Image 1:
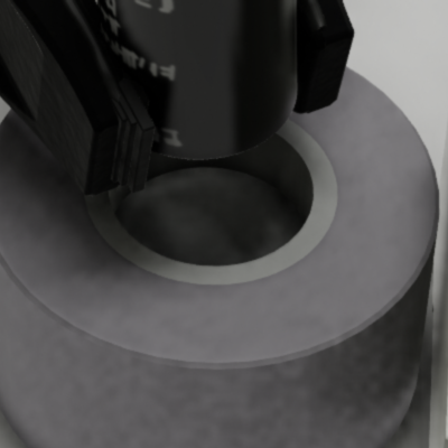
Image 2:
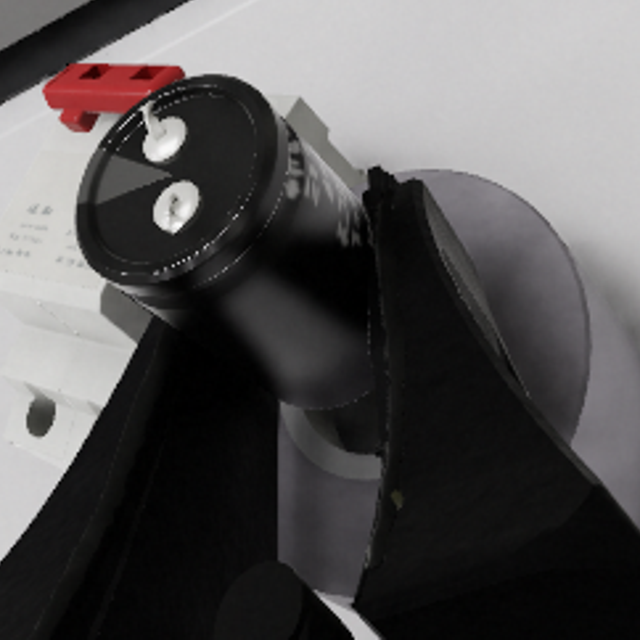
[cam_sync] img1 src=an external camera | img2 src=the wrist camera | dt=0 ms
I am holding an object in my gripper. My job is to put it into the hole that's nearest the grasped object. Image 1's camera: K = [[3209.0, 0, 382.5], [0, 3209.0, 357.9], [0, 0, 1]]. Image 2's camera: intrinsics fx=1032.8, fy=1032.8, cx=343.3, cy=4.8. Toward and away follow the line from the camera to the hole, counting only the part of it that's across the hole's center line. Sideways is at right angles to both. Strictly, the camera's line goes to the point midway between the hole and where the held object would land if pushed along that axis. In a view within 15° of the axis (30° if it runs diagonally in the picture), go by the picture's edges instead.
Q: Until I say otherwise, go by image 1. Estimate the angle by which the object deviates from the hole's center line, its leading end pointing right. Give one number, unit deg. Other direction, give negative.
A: 4
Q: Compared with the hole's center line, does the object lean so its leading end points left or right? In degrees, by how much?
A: 4° right
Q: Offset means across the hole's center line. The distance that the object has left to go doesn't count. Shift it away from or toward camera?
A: Toward
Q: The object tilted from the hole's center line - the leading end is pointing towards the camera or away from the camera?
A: towards
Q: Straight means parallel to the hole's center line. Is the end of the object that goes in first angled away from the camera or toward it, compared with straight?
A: toward
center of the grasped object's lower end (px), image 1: [200, 96]
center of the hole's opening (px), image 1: [211, 188]
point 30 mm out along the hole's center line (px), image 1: [218, 45]
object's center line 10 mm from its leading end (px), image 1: [198, 46]
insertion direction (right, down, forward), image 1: [-0.08, 0.64, 0.77]
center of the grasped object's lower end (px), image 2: [334, 315]
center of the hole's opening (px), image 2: [380, 355]
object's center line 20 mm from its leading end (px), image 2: [268, 257]
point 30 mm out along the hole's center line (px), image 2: [283, 270]
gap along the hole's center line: 18 mm
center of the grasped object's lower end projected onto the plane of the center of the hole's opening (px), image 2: [389, 363]
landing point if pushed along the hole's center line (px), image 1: [197, 182]
